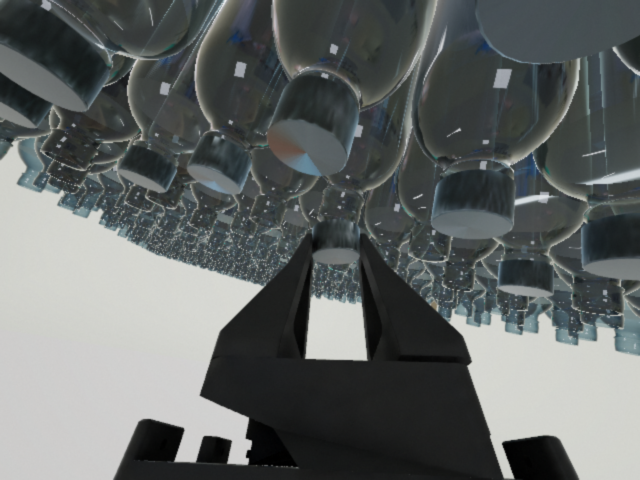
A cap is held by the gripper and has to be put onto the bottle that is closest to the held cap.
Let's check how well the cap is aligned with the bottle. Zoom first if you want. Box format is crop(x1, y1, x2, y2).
crop(290, 190, 390, 290)
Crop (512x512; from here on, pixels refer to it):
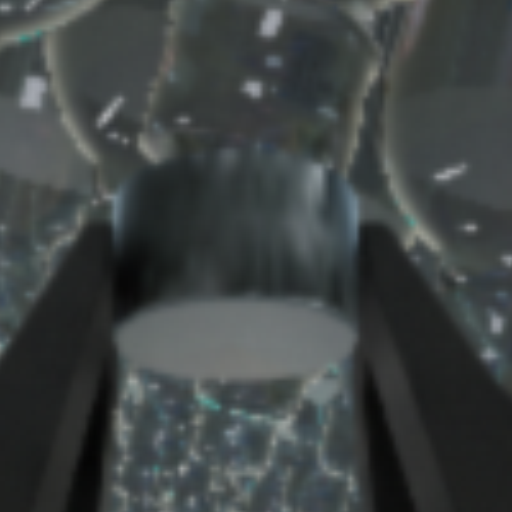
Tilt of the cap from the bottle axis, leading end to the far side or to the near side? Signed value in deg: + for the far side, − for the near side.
8
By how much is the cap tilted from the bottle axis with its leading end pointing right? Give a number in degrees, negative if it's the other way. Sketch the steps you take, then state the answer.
Leading end at (234, 206)
10 mm back along its center line: (234, 286)
If it were straight, that would be at (212, 286)
The difference has a component of 21.1 px right
At about 8.83 px/mm, that's 21.1 / 8.83 = 2.4 mm
Its rear end leans asin(2.4 / 10) = 14° that way, so its leading end points left
So: -14
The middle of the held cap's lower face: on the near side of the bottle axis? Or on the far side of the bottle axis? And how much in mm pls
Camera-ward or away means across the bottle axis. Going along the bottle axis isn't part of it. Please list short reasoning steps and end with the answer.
Leading end at (234, 206), bottle at (239, 169)
Gap along the axis ≈ 4.6 mm
Pushed straight on, it lands at (243, 170)
Its miss has a component of 0.1 px to the near side
Scale that way ≈ 2.98 px/mm
Offset = 0.1 / 2.98 = 0.0 mm
So: 0.0 mm
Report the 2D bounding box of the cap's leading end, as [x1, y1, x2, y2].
[114, 149, 354, 253]
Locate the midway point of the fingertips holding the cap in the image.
(234, 261)
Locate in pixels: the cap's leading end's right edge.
(353, 211)
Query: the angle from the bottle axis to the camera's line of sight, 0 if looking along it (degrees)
70
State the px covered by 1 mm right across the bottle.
8.5
